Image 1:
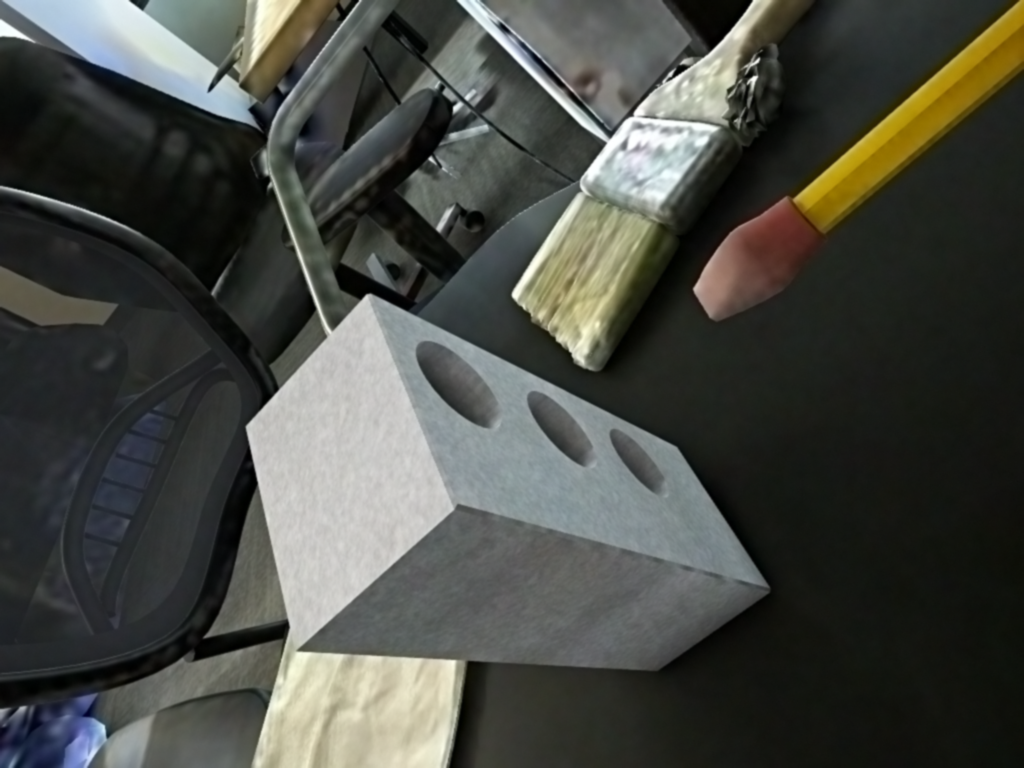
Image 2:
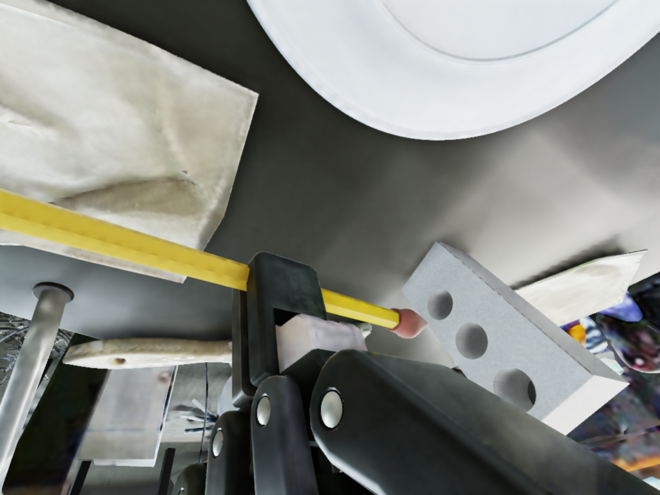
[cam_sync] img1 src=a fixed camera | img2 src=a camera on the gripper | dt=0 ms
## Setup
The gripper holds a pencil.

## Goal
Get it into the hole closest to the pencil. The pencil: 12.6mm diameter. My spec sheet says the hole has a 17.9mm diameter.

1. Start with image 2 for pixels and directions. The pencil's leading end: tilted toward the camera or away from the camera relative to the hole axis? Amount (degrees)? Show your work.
If it were straight, the pencil would be seen about 43° from end-on
It's seen about 34° from end-on
Its back end leans 43 - 34 = 9° toward the camera, so its leading end points away from the camera
=> Away, 9 degrees
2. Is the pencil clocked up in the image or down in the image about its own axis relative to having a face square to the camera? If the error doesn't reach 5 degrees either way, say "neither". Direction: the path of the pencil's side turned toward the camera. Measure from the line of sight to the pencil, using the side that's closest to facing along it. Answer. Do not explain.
Down
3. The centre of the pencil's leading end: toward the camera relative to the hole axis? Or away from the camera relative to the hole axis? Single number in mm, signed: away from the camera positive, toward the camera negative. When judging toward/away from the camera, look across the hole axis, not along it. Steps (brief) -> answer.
Image 2: leading end at [422, 327], hole at [470, 340]
Image 1: leading end at [703, 306], hole at [562, 428]
Let g be the gap along the axis, d the offset away from image 2's camera, and s the offset downward in image 2
s ≈ -0.3 mm
In image 2 it looks 20.5 mm out along the axis: 0.57 g + 0.82 d = 20.5
In image 1 it looks 31.7 mm out along the axis: 0.95 g + 0.32 d = 31.7
Solving: g = 32.6 mm, d = 2.4 mm
=> 2.4
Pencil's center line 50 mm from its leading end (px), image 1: [976, 73]
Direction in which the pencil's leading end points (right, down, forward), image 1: [-0.64, 0.60, 0.47]
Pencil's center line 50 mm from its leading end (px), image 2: [342, 305]
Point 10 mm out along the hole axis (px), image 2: [457, 337]
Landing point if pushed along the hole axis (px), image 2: [467, 339]
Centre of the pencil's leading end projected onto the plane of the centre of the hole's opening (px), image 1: [566, 427]
